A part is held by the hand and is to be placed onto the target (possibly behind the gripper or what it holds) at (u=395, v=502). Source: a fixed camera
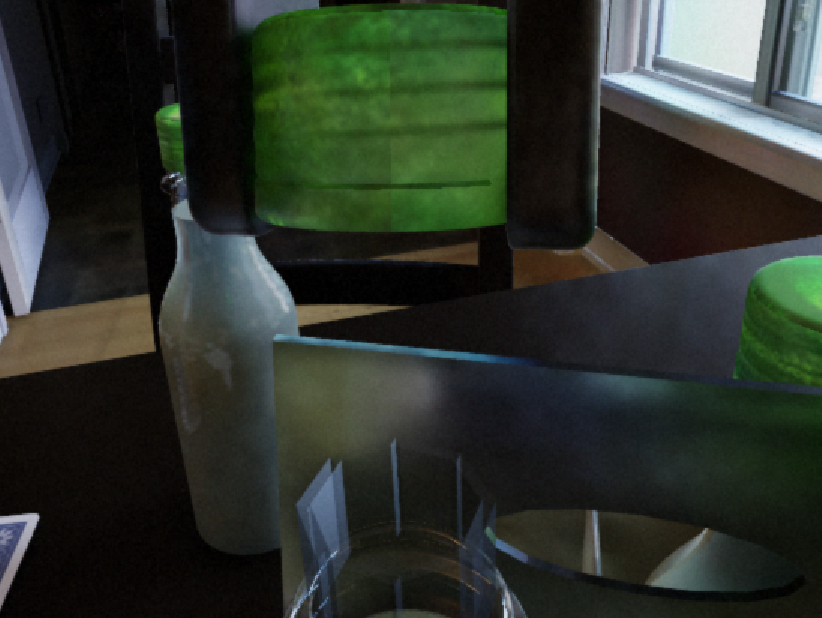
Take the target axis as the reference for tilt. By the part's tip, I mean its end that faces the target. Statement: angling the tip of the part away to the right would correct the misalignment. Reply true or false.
true
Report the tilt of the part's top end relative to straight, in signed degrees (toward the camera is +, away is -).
-15°
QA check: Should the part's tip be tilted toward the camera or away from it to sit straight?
The tip should be tilted 15° away from the camera.
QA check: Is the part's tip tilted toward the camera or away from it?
The tip is tilted 15° toward the camera.
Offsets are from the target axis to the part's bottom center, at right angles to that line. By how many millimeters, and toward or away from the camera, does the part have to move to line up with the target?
5.8 mm toward the camera.
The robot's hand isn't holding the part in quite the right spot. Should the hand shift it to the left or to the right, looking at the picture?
It should shift it to the left.
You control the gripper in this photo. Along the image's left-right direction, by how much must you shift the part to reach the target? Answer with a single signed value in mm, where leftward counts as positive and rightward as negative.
+1.5 mm
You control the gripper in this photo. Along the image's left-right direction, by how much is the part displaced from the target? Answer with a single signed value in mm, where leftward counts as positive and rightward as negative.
-1.5 mm
